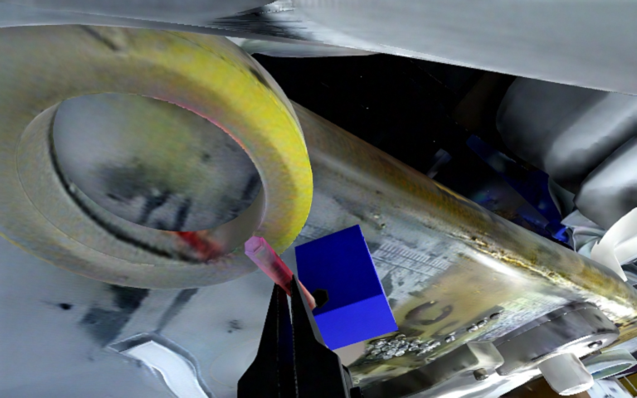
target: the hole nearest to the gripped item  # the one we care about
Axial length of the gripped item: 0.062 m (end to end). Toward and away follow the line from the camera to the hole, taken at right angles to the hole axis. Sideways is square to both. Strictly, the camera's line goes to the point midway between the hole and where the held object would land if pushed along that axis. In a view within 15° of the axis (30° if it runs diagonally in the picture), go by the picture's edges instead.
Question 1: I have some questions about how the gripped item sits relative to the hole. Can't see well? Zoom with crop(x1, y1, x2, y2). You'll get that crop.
crop(250, 250, 350, 350)
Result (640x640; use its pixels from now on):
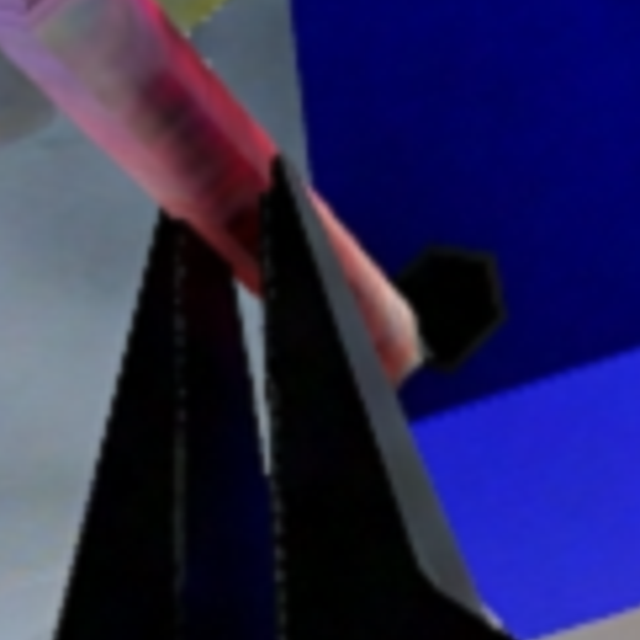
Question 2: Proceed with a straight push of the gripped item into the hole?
Not yet. Swing the gripped item's back end 10 deg away from the viewer, pivoting on its leading end. Move the gripped item 5.4 mm to the right and 0.8 mm away from the viewer. Then push it straight in.
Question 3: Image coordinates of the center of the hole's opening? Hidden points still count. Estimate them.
(440, 306)
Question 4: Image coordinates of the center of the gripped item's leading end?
(381, 351)
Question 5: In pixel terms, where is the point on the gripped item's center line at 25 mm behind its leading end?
(274, 234)
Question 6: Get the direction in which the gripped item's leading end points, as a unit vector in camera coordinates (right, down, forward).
[0.25, 0.58, 0.77]
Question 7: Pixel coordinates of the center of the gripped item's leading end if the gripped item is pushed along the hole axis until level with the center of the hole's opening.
(391, 362)
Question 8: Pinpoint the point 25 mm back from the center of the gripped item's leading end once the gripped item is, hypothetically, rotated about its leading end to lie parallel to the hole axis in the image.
(243, 183)
